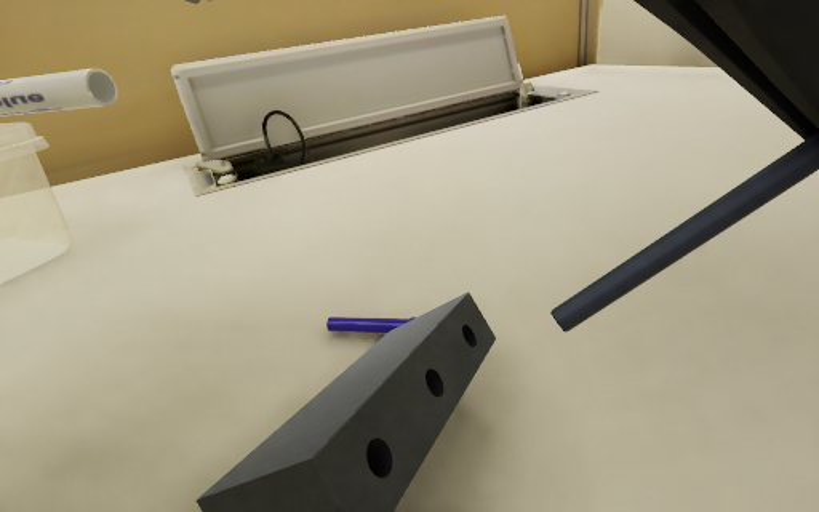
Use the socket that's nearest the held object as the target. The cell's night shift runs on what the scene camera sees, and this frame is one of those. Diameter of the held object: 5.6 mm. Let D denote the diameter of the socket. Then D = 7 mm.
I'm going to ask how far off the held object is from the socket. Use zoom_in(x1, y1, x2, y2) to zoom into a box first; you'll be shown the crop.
zoom_in(340, 60, 770, 490)
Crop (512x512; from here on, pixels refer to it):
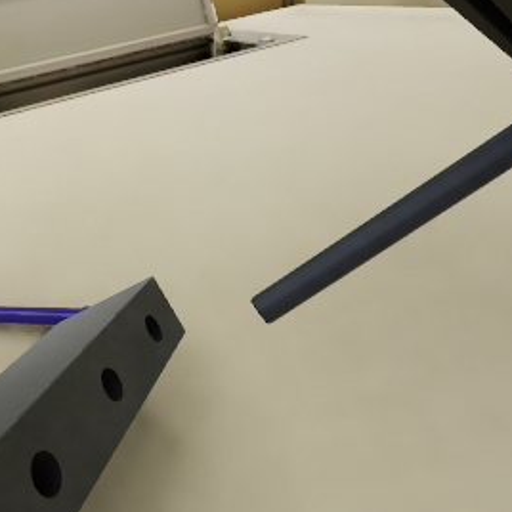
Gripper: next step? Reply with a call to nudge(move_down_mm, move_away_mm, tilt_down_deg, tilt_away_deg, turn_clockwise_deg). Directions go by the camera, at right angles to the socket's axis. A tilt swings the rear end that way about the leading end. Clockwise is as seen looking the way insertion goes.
nudge(2.1, -3.3, 11, -10, 0)
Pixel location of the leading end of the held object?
[259, 312]
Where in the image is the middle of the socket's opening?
[112, 384]
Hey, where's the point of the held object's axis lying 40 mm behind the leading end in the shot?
[471, 172]
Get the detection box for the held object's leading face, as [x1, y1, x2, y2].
[249, 299, 269, 325]
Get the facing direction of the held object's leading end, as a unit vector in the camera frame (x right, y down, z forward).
[-0.76, 0.59, 0.27]
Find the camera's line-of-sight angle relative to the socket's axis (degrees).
58 degrees
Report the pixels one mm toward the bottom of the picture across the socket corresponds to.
5.1
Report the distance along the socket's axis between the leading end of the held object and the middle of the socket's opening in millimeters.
33 mm
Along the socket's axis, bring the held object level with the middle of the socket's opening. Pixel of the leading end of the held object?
[116, 371]
